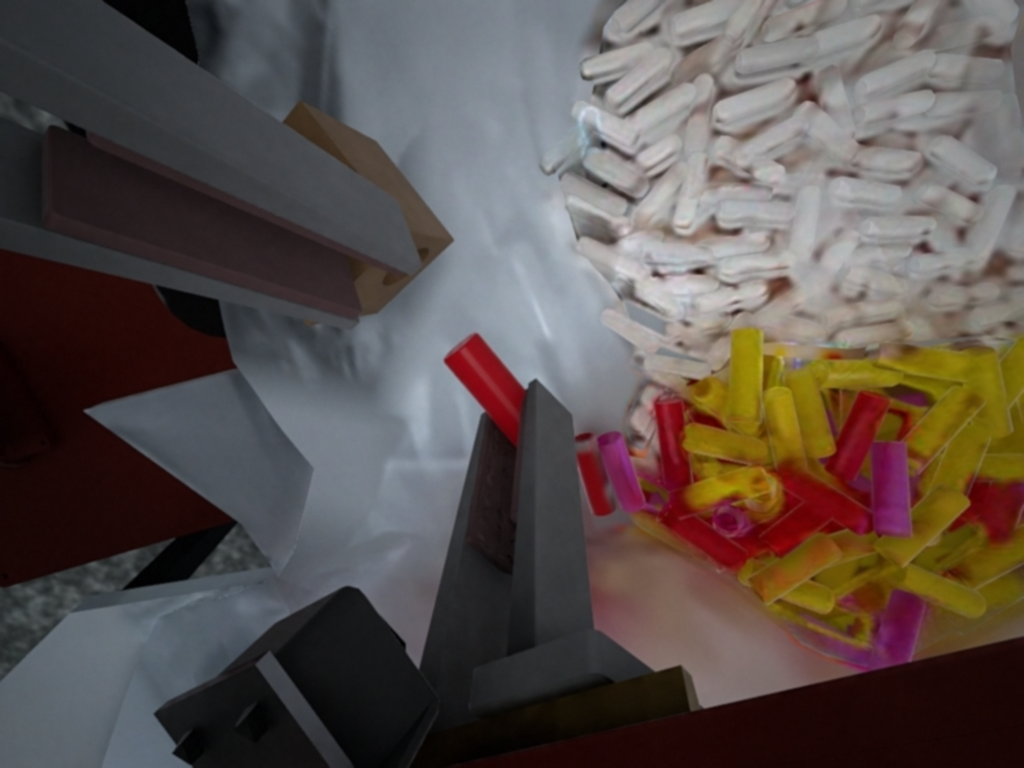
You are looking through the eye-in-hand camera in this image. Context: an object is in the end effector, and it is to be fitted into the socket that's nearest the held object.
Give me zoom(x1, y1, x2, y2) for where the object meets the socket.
zoom(240, 150, 540, 450)
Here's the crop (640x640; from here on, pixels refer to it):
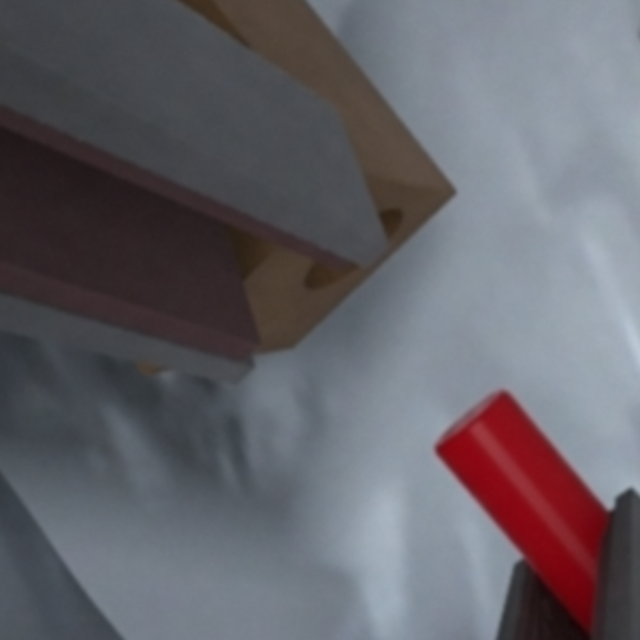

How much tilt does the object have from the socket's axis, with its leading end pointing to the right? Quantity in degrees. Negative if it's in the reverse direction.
-1

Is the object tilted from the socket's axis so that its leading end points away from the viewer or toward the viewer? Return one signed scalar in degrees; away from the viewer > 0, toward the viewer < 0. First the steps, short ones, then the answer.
If it were straight, the object would be seen about 85° from end-on
It's seen about 96° from end-on
Its rear end leans 96 - 85 = 11° away from the viewer, so its leading end points toward the viewer
Answer: -11

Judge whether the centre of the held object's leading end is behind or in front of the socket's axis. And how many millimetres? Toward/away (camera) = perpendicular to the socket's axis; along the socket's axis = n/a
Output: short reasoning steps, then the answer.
Leading end at (467, 417), socket at (354, 249)
Gap along the axis ≈ 33.2 mm
Pushed straight in, it lands at (330, 246)
Its miss has a component of 17.5 px toward the viewer
Scale that way ≈ 1.86 px/mm
Offset = 17.5 / 1.86 = 9.4 mm
Answer: In front, 9.4 mm

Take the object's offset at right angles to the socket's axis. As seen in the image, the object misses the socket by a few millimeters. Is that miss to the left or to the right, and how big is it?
To the left, 2.5 mm

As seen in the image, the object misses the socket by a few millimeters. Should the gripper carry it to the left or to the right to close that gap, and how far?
To the right, 2.5 mm
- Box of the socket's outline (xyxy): [303, 208, 403, 289]
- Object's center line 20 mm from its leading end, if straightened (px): (549, 518)
